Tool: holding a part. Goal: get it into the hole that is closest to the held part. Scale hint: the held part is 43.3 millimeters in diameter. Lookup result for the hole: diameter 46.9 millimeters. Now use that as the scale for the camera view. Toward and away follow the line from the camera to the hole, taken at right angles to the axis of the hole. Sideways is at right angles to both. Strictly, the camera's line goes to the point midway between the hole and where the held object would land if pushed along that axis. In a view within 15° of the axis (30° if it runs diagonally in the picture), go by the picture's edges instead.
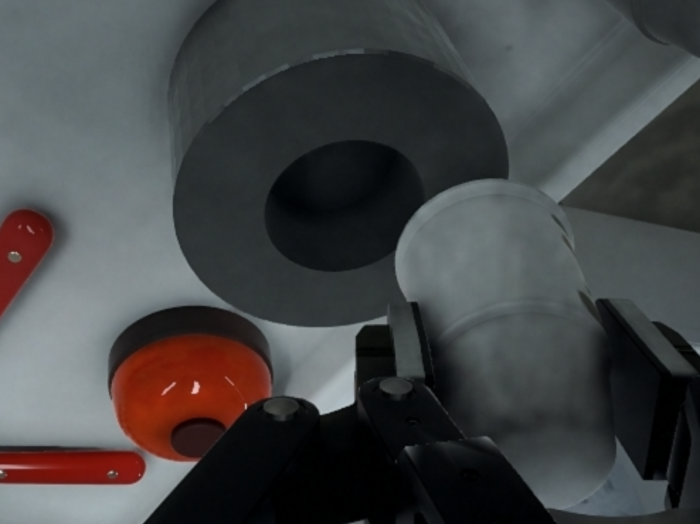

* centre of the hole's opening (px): [345, 210]
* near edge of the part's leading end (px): [461, 181]
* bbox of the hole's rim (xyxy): [264, 140, 424, 271]
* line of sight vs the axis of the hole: 39.2°
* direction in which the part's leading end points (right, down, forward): [0.01, -0.62, 0.78]
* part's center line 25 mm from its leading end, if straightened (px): [516, 327]
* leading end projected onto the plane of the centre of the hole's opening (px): [440, 166]

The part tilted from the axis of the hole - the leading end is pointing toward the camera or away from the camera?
away

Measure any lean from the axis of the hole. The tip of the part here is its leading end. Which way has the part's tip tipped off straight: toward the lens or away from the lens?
Away from the lens, by 10.6°.

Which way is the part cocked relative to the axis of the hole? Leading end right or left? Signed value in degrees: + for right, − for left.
+6.9

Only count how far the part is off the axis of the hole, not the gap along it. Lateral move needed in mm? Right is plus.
-29.5 mm

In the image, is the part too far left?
No

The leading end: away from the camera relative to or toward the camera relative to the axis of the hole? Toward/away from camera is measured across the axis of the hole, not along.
toward
